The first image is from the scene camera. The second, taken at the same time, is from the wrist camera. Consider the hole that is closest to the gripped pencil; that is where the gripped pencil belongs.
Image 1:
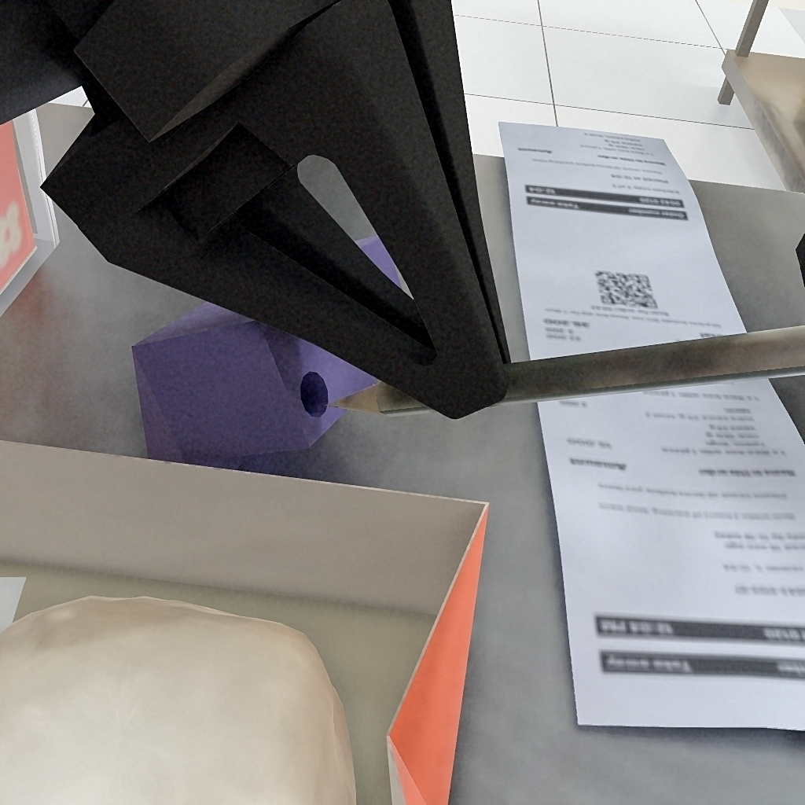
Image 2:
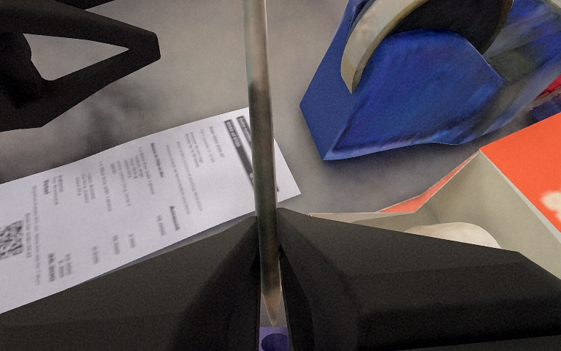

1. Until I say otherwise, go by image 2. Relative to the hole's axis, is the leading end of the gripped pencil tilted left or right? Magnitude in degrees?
0°
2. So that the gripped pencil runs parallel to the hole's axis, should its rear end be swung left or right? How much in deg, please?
0°
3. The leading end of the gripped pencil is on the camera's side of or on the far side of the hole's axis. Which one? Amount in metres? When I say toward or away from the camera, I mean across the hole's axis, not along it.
far side, 0.003 m
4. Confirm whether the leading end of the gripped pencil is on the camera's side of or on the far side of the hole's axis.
far side
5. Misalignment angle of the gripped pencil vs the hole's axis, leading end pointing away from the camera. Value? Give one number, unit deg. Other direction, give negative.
-1
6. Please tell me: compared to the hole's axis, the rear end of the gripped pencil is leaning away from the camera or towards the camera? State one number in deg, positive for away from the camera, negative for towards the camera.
1
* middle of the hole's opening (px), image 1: (314, 394)
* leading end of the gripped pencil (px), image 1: (325, 405)
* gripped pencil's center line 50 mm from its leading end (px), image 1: (531, 381)
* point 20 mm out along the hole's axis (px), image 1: (389, 383)
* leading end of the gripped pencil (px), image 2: (274, 333)
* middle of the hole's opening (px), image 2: (275, 342)
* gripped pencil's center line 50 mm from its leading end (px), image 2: (266, 199)
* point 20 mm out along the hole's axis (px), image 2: (271, 288)
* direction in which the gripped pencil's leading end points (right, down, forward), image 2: [0.06, 1.00, 0.03]
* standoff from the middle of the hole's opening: 0.001 m
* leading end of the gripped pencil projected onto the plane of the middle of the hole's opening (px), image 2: (274, 336)
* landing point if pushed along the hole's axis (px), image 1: (321, 405)
